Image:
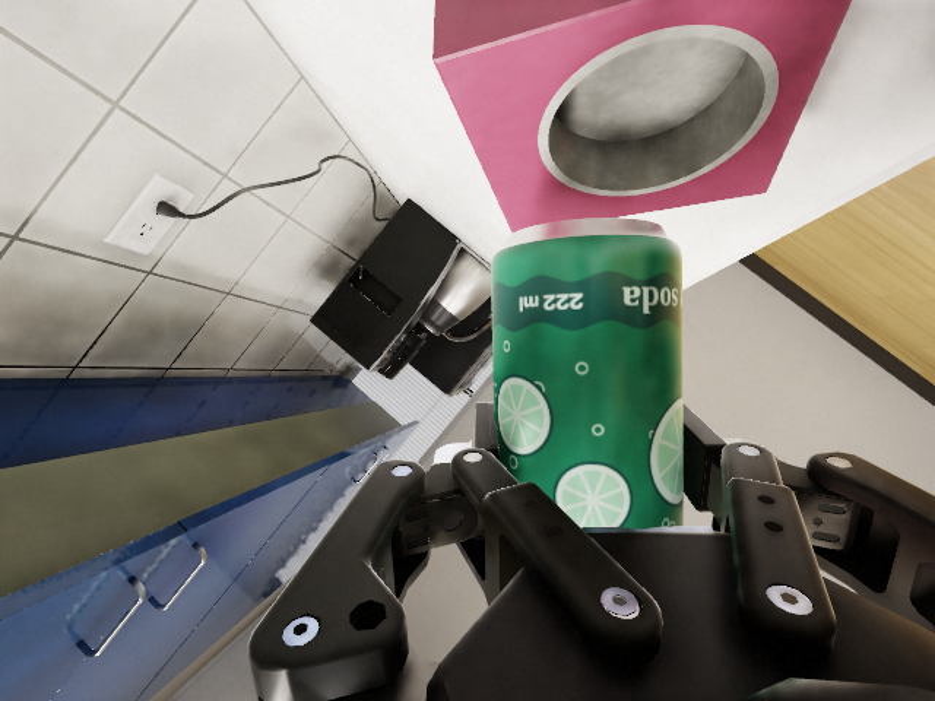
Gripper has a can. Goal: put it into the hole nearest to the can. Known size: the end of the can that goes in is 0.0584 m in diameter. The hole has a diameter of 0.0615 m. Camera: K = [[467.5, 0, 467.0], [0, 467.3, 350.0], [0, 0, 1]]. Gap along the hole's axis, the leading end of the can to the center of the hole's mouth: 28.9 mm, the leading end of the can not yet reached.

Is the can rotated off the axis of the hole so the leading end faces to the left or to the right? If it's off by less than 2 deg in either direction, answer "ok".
Right
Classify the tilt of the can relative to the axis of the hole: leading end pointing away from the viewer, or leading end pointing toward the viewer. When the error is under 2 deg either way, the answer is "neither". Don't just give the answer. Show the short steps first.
If it were straight, the can would be seen about 60° from end-on
It's seen about 79° from end-on
Its rear end leans 79 - 60 = 19° away from the viewer, so its leading end points toward the viewer
Answer: Toward
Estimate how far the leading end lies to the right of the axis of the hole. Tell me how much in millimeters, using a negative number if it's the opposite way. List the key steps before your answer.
Leading end at [581, 235], hole at [648, 129]
Gap along the axis ≈ 28.9 mm
Pushed straight in, it lands at [576, 159]
Its miss has a component of 75.3 px to the left
Scale that way ≈ 3.29 px/mm
Offset = 75.3 / 3.29 = 22.9 mm
Answer: -22.9
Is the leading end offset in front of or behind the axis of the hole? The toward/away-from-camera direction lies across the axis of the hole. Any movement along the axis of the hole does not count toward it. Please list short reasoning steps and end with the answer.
Leading end at [581, 235], hole at [648, 129]
Gap along the axis ≈ 28.9 mm
Pushed straight in, it lands at [576, 159]
Its miss has a component of 13.7 px away from the viewer
Scale that way ≈ 2.08 px/mm
Offset = 13.7 / 2.08 = 6.6 mm
Answer: Behind
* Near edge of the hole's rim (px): [649, 43]
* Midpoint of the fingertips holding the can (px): [571, 421]
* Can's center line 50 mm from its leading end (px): [583, 391]
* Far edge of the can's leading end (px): [589, 248]
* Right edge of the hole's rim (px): [762, 103]
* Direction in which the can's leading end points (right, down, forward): [-0.02, -1.00, -0.03]
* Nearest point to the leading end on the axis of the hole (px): [658, 210]
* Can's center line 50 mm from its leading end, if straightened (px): [592, 388]
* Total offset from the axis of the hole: 23.8 mm
